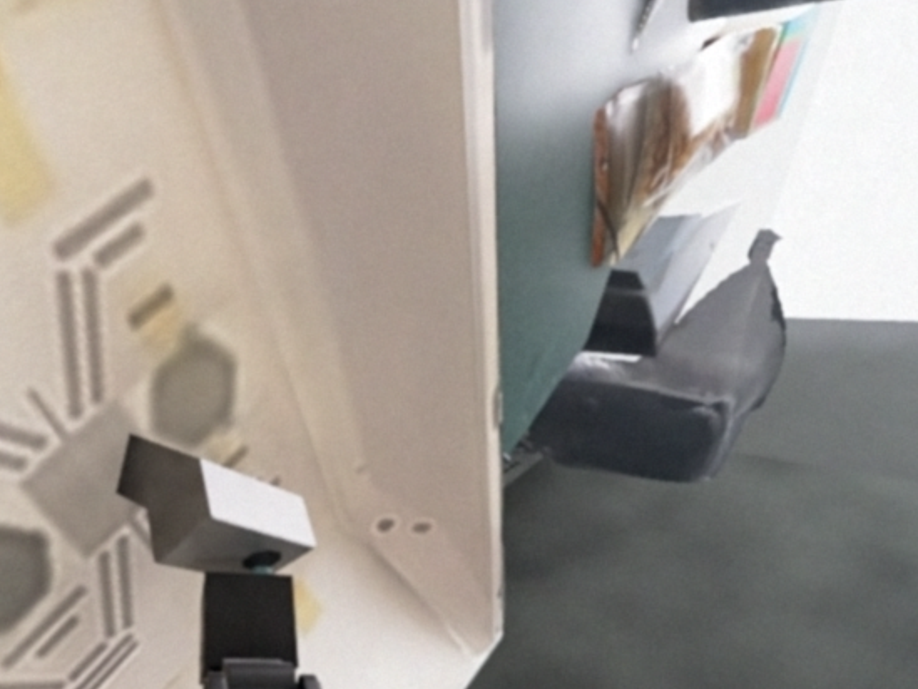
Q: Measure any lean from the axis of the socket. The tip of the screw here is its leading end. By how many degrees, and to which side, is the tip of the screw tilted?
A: 16° to the right
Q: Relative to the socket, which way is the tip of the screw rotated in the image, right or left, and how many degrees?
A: Right, 16 degrees
